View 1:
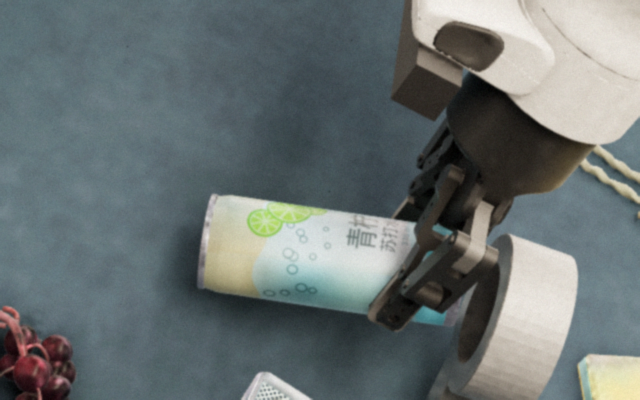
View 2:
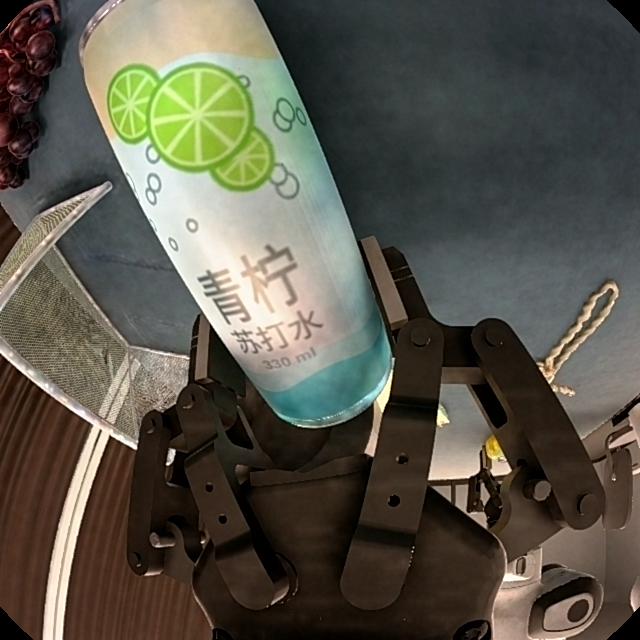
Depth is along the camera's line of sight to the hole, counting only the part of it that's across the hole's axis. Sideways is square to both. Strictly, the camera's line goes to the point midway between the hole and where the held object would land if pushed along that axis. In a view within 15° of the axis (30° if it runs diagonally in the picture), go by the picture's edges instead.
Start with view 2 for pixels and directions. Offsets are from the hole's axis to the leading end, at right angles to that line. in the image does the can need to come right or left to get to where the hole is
left
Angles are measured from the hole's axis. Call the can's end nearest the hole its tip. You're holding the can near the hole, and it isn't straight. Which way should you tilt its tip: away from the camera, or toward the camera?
away
